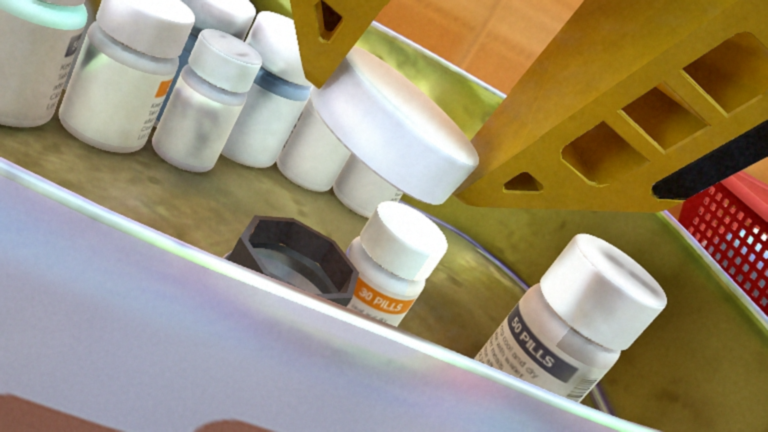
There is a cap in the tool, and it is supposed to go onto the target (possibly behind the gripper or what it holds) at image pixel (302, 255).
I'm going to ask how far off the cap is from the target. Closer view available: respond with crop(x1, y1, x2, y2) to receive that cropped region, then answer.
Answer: crop(140, 10, 540, 410)
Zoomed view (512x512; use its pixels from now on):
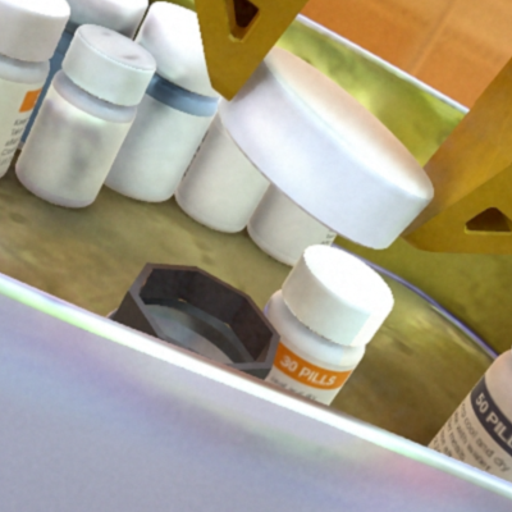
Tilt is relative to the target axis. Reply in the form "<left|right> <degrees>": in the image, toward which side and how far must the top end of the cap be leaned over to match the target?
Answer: left 10
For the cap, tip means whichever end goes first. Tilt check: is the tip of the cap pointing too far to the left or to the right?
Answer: left
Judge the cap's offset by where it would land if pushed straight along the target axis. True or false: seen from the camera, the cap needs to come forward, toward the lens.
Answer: False
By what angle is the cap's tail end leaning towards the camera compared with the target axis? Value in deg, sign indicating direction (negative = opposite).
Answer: -4
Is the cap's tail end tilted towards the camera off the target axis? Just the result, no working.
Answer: no
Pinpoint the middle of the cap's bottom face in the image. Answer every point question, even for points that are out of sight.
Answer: x=305, y=172
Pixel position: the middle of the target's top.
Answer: x=207, y=313
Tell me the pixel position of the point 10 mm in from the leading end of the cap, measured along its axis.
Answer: x=348, y=122
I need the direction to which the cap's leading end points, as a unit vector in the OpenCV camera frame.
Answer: [-0.64, 0.70, 0.32]
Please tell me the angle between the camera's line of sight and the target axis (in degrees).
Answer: 60
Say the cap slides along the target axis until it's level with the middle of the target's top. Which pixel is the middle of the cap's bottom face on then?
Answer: x=215, y=323
